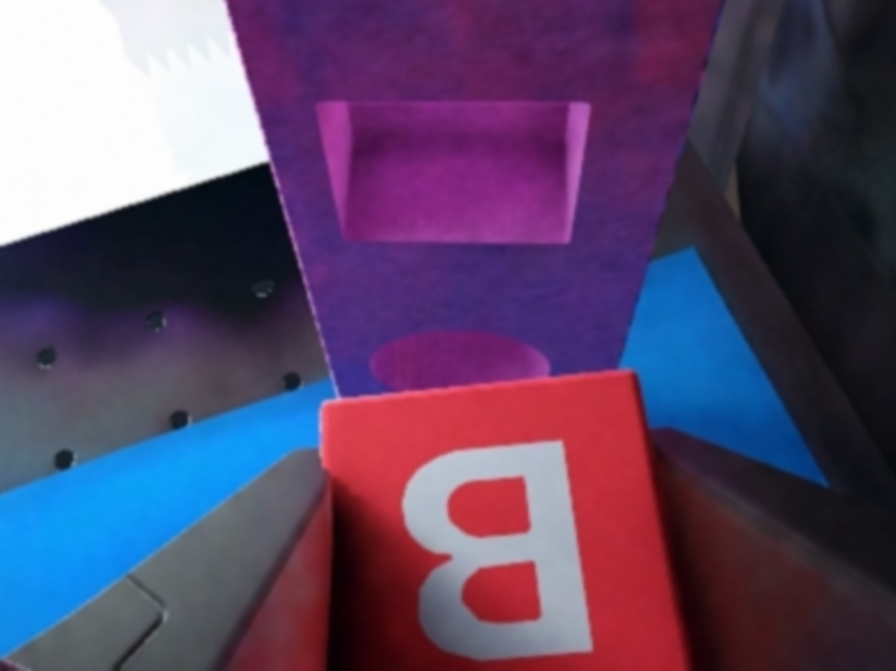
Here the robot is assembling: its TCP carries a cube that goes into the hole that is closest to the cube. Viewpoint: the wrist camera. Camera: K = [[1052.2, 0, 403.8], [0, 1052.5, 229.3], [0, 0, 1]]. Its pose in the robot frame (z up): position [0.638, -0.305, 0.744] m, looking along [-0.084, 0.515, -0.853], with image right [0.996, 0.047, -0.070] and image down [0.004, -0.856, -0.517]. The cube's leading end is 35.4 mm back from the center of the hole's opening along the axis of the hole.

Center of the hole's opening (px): [453, 179]
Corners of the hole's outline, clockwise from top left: [314, 101], [591, 101], [569, 243], [343, 241]
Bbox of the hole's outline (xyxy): [314, 101, 591, 243]
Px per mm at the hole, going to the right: 7.9
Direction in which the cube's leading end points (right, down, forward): [-0.06, -0.85, 0.52]
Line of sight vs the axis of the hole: 56°
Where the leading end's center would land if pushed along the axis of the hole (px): [487, 159]

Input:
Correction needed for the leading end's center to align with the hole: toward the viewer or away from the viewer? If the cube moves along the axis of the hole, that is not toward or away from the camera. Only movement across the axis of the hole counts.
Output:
Away

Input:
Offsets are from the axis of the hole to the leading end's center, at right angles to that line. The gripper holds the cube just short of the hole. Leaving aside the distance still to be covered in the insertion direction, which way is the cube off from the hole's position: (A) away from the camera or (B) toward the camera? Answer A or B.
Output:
B

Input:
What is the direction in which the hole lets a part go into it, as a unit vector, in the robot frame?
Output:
[0.00, 1.00, 0.00]

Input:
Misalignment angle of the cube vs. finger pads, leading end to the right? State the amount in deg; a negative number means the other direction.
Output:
0

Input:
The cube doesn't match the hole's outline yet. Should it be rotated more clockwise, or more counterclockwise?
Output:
It should be rotated more clockwise.

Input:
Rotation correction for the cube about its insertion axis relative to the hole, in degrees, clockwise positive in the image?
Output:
+4

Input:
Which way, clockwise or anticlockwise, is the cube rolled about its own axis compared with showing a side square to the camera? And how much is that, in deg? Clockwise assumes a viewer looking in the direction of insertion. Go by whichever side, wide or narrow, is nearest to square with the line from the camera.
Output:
Anticlockwise, 1°

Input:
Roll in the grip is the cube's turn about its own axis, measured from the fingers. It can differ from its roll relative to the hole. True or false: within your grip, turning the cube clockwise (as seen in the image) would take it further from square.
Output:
False

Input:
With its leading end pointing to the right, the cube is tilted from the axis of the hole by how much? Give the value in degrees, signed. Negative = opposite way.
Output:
-6

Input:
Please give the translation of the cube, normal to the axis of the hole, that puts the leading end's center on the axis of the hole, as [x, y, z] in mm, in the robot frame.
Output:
[-4.2, 0.0, -4.4]

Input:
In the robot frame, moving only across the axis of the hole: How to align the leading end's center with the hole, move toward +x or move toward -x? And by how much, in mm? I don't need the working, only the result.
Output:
-x, 4 mm
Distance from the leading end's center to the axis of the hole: 6 mm
